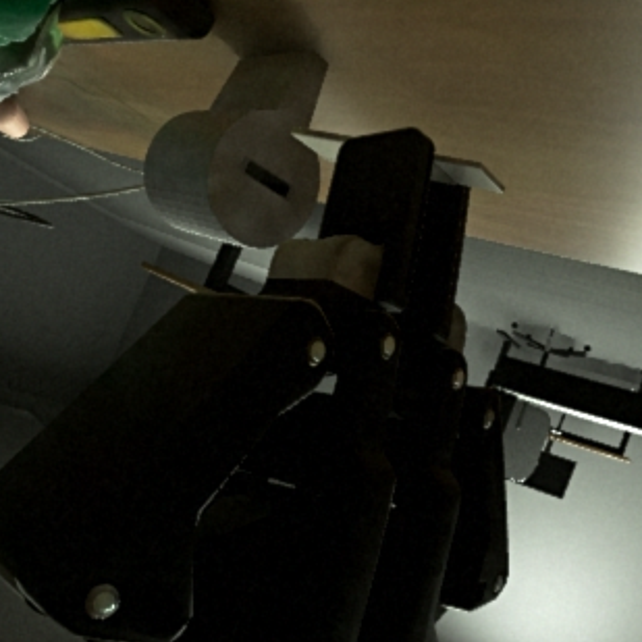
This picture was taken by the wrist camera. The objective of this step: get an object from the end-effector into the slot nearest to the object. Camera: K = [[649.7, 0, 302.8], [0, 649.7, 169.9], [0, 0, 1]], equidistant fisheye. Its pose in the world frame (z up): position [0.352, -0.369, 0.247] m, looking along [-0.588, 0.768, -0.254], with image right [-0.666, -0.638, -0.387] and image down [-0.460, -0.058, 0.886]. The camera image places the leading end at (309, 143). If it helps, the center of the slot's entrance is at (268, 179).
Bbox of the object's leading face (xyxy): [288, 125, 329, 160]
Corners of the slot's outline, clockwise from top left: (249, 159), (290, 185), (285, 198), (243, 172)
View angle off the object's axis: 42 degrees
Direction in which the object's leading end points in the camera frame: [-0.65, -0.16, 0.75]
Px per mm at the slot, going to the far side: 2.7
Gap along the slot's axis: 25 mm
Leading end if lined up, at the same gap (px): (325, 186)
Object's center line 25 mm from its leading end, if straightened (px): (380, 146)
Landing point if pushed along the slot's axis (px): (253, 141)
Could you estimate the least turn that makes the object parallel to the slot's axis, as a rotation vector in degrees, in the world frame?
[4, 0, 4]
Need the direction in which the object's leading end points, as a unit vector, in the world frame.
[0.07, 0.99, -0.08]
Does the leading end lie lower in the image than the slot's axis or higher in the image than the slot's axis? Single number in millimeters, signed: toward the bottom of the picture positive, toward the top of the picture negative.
-11
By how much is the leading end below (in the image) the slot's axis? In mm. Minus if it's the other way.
-11
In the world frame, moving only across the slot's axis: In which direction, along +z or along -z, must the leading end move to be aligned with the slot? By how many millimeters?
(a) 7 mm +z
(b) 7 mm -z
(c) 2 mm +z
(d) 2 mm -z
a
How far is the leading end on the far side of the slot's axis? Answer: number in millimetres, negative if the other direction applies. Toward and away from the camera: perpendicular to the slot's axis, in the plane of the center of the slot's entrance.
-6
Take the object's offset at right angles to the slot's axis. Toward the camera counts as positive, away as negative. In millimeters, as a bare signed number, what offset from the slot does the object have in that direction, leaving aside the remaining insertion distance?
6
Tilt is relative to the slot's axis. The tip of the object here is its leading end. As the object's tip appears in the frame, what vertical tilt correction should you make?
Tip tilted down
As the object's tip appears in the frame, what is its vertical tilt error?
Tip tilted up
